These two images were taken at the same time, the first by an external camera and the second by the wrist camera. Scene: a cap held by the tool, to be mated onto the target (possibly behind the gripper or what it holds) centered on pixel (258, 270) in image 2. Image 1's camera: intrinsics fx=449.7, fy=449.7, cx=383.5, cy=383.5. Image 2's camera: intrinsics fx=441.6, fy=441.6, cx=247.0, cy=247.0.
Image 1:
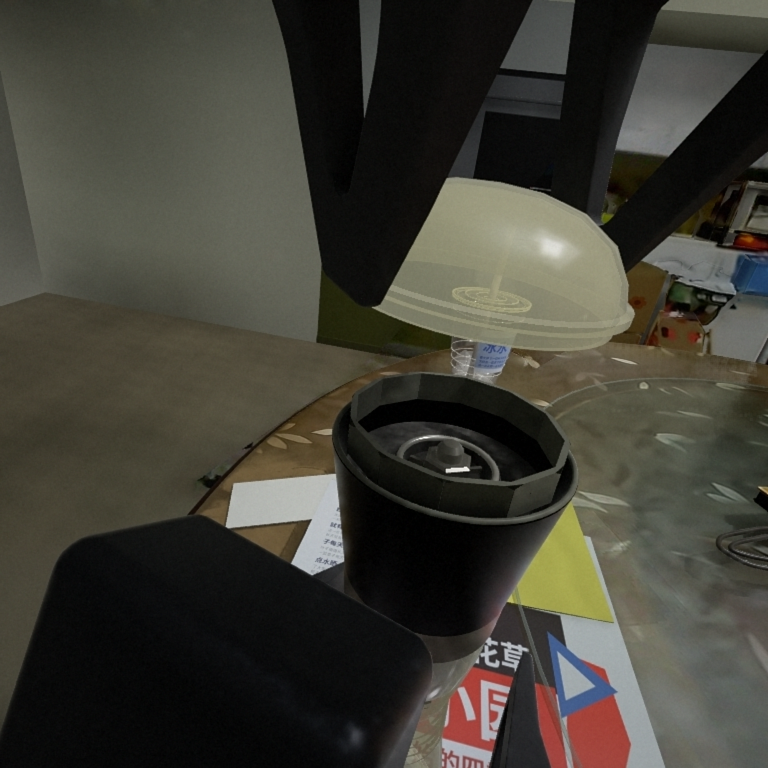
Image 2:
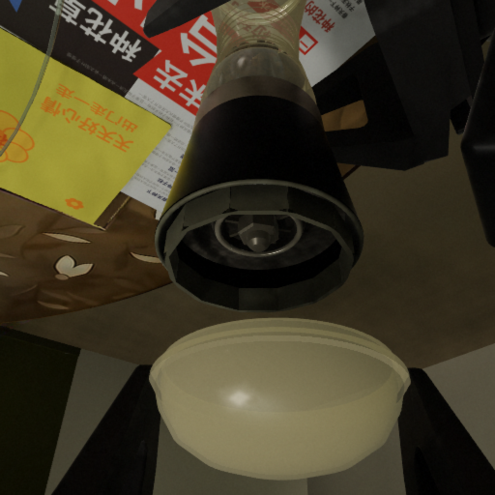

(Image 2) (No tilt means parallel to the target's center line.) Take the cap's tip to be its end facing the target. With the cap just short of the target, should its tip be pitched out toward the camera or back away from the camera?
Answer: Out toward the camera
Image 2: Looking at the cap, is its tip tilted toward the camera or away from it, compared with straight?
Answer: away
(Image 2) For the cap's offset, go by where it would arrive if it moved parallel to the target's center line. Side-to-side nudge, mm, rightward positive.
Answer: -4.3 mm
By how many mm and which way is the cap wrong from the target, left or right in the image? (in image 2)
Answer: 4.3 mm right
